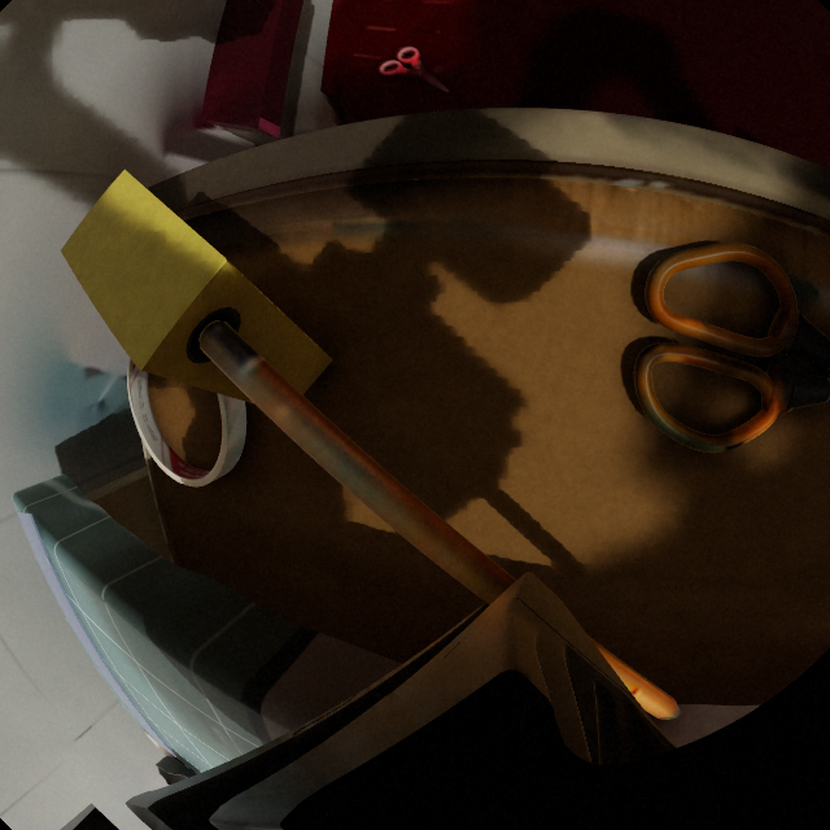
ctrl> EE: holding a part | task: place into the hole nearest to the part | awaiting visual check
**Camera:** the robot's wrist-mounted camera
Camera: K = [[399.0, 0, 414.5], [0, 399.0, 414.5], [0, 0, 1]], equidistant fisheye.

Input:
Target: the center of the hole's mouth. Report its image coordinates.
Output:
(214, 336)
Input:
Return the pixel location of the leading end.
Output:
(209, 331)
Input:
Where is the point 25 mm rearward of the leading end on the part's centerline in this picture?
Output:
(293, 413)
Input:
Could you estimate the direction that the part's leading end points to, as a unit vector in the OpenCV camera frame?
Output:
[-0.75, -0.67, -0.04]
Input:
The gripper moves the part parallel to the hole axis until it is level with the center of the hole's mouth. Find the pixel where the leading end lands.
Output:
(205, 327)
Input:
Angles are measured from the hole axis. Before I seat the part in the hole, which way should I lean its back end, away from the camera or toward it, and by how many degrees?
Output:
Toward the camera, by 8 degrees.
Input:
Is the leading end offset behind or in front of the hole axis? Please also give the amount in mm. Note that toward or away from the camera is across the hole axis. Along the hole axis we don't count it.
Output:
4.8 mm in front
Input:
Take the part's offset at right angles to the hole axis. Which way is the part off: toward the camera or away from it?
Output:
Toward the camera, 4.8 mm.
